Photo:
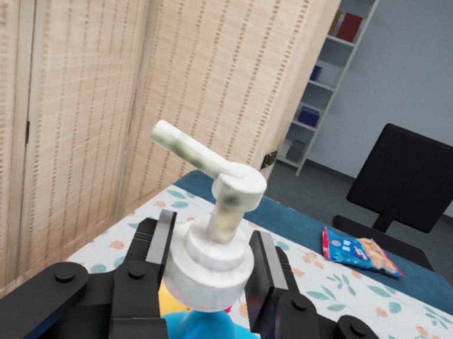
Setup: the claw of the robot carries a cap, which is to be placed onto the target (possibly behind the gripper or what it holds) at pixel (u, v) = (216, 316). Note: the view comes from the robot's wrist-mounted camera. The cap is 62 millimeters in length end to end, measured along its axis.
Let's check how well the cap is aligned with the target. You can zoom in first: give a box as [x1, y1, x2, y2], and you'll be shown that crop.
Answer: [110, 159, 290, 339]
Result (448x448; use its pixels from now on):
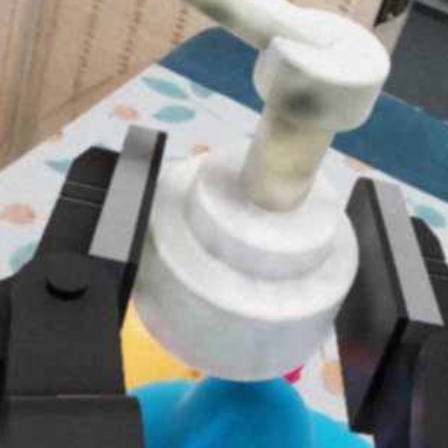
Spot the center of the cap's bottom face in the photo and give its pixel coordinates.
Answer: (230, 288)
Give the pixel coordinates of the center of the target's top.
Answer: (264, 392)
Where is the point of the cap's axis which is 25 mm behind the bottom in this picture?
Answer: (273, 185)
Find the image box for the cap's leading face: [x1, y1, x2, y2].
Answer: [126, 211, 329, 384]
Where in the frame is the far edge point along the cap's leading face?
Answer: (262, 222)
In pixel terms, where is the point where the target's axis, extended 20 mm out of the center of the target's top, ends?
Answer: (295, 321)
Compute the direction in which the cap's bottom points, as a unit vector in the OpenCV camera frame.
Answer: [-0.31, 0.82, 0.49]
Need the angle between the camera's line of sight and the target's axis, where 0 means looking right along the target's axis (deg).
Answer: 44
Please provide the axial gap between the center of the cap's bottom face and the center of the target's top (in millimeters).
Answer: 33
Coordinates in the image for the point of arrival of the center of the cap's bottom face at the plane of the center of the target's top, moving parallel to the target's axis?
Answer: (181, 418)
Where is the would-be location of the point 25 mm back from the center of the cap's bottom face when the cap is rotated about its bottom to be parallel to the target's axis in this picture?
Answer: (274, 173)
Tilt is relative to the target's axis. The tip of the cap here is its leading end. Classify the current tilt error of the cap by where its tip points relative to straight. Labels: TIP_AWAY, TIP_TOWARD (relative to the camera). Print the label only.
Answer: TIP_AWAY
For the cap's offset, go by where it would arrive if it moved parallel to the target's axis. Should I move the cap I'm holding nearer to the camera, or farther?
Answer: I should move it farther.
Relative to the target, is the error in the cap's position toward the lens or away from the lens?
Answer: Toward the lens
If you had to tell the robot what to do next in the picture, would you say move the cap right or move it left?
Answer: I'd say move it right.
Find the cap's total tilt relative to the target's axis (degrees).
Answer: 7
